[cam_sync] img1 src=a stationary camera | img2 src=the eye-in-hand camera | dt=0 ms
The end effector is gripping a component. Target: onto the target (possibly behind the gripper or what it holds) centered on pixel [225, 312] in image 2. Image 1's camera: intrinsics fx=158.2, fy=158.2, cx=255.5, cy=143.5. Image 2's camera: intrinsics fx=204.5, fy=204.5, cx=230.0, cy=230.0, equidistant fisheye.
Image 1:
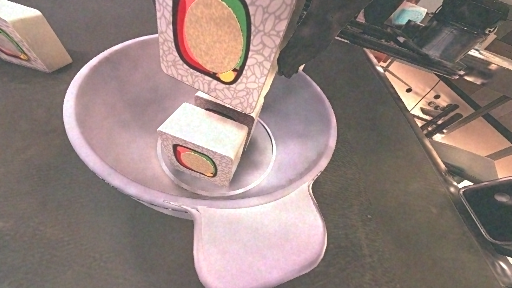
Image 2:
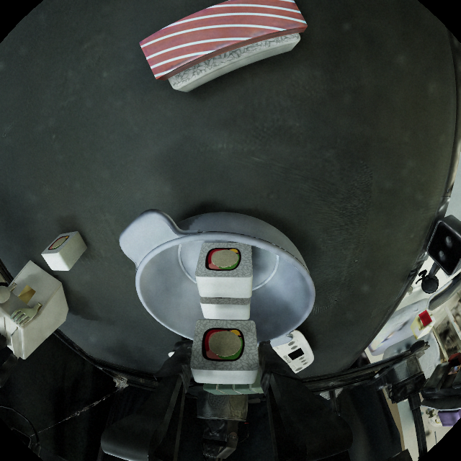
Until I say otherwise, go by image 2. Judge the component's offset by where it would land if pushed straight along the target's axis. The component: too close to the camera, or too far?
Too close
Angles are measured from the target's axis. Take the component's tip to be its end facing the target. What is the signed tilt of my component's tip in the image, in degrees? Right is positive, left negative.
-3°
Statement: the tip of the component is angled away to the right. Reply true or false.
false
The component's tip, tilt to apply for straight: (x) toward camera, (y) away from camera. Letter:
x
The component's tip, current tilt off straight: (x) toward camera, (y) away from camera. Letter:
y
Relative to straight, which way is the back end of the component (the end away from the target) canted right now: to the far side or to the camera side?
Camera side
